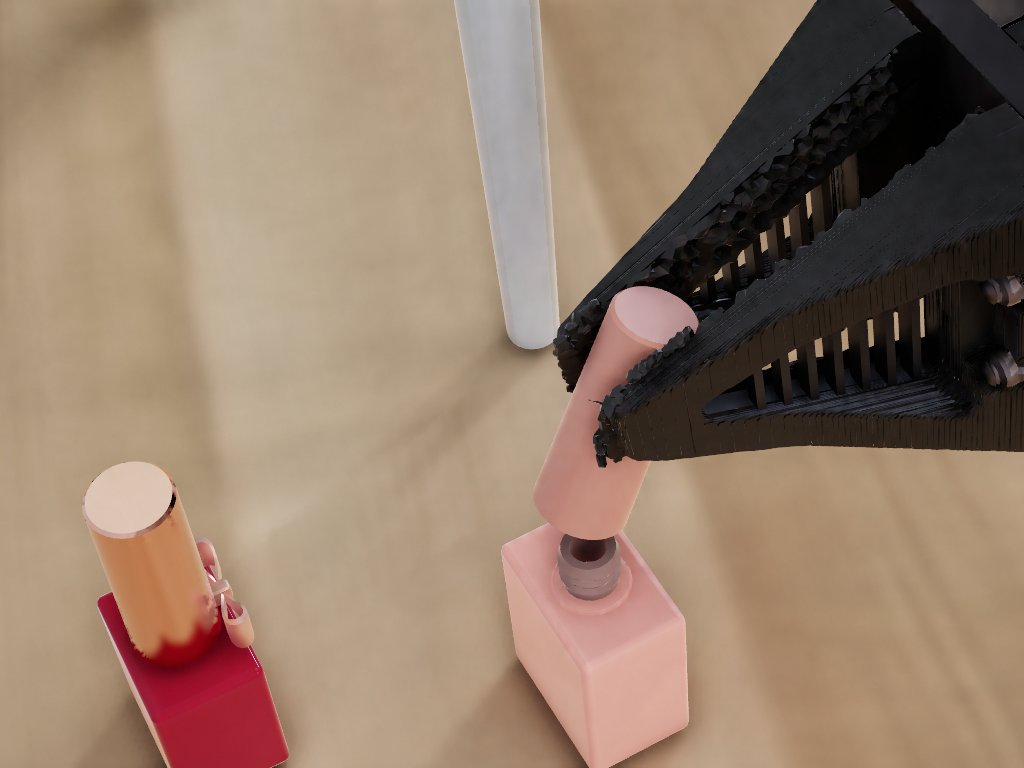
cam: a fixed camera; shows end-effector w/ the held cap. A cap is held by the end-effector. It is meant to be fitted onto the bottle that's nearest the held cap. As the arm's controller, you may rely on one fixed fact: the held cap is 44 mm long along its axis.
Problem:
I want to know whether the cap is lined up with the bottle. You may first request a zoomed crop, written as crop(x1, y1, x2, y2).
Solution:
crop(500, 420, 680, 600)
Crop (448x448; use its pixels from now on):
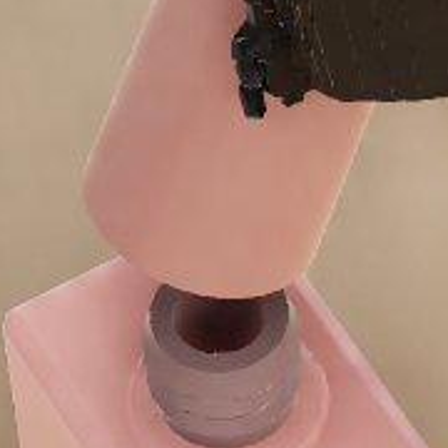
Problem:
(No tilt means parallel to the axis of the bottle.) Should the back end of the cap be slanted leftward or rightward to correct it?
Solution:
It should be slanted leftward.
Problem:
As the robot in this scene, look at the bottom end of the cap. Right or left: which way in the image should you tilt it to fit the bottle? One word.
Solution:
right
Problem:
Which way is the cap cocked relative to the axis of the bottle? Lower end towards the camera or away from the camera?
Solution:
towards
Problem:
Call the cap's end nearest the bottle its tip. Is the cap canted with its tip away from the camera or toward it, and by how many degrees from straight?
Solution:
Tip toward the camera, 9°
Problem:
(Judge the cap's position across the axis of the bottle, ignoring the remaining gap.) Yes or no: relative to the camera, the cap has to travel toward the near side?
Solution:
Yes
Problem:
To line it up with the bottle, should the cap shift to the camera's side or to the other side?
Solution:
the camera's side
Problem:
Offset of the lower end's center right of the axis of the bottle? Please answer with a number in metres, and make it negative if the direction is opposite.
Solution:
-0.0006
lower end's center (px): (200, 207)
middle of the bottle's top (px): (219, 314)
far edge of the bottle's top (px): (213, 255)
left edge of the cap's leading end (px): (81, 188)
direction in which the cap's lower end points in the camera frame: [-0.26, 0.73, 0.64]
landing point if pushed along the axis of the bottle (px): (209, 293)
